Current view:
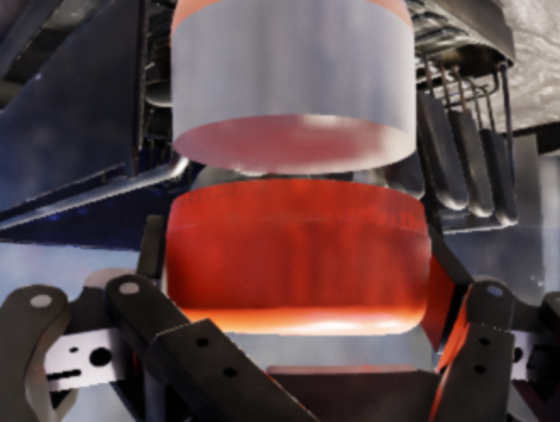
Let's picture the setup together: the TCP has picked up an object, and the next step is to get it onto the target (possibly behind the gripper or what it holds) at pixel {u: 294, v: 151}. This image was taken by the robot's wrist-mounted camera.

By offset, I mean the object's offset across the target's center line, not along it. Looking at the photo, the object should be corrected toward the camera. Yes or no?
Yes
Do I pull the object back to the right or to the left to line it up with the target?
left
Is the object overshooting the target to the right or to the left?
right
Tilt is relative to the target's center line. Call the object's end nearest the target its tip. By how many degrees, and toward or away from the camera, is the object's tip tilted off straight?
4 degrees, away from the camera.
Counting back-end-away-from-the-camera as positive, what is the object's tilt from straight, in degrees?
-4 degrees
